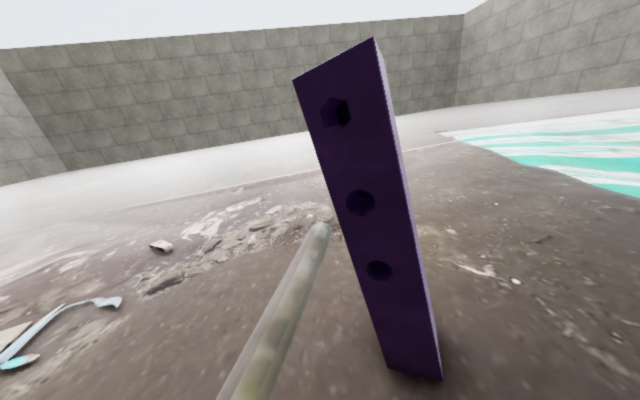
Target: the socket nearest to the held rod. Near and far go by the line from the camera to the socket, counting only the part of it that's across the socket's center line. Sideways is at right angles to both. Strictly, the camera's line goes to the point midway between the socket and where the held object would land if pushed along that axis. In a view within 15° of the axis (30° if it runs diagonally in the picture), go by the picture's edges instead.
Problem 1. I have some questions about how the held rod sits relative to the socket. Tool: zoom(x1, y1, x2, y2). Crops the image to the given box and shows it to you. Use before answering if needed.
zoom(260, 170, 380, 290)
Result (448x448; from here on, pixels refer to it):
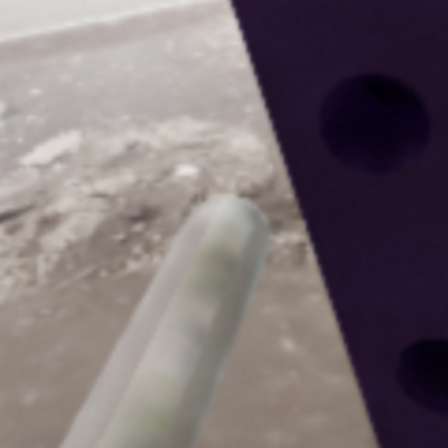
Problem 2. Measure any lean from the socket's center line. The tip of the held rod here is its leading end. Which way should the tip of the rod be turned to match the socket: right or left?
Right
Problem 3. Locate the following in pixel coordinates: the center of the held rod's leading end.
(235, 218)
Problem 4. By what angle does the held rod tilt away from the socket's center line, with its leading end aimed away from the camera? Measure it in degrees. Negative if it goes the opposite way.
-3
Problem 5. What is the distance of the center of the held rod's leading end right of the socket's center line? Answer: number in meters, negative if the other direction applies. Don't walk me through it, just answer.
-0.007
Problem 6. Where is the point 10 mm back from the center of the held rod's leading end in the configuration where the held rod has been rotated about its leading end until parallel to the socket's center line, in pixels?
(189, 288)
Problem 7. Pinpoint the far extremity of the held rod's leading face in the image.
(222, 243)
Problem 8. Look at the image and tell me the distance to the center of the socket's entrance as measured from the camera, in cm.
8.3 cm
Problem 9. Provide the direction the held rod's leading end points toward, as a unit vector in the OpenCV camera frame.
[0.28, -0.50, 0.82]
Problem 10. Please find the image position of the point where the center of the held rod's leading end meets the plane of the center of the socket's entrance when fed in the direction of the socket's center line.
(308, 107)
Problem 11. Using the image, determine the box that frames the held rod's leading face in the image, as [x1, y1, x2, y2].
[198, 185, 273, 248]
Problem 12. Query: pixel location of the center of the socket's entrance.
(373, 125)
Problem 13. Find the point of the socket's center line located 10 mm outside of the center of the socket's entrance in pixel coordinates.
(354, 167)
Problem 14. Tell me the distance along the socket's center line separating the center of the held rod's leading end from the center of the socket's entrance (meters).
0.024
